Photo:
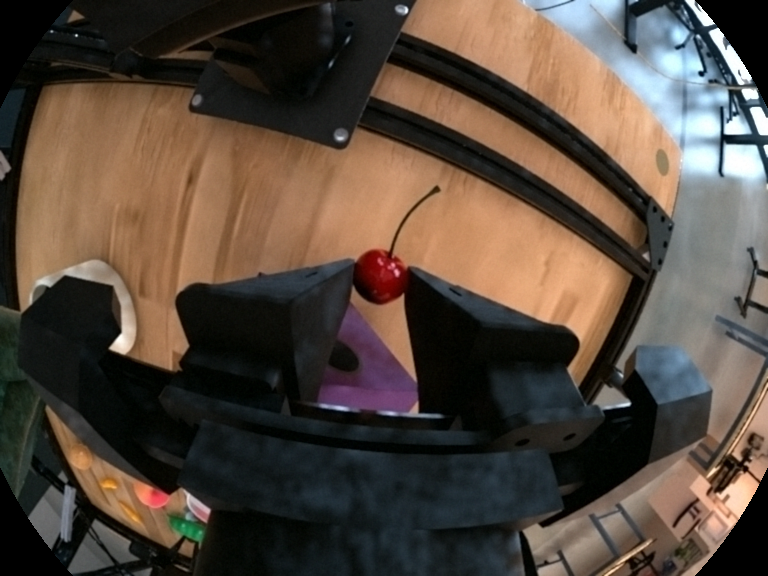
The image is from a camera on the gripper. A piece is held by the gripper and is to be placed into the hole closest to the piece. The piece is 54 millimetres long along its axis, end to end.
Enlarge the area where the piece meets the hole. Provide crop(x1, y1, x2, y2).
crop(230, 160, 540, 470)
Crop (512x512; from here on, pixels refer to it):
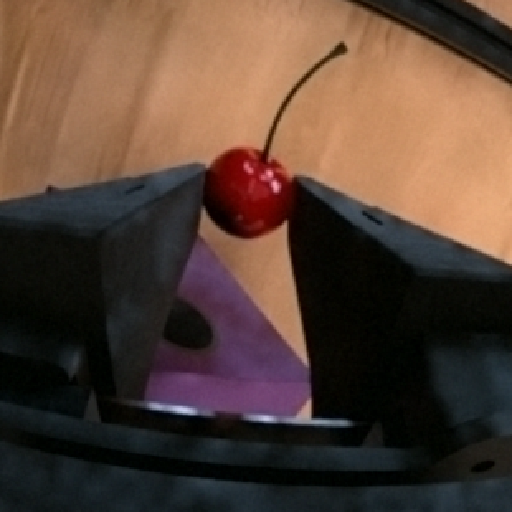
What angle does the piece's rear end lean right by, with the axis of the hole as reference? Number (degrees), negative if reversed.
-1
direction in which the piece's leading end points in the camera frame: [-0.47, 0.81, 0.35]
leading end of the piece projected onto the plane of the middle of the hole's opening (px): [174, 321]
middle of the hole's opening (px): [175, 318]
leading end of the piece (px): [228, 226]
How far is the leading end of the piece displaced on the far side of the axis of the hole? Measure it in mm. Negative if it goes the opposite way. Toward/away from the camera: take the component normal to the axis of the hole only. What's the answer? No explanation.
-2.2
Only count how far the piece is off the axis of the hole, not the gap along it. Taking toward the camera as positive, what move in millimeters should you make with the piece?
-2.2 mm
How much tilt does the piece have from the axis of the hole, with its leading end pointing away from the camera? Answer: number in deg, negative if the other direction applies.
9
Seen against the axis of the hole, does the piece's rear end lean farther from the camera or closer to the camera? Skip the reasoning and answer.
closer
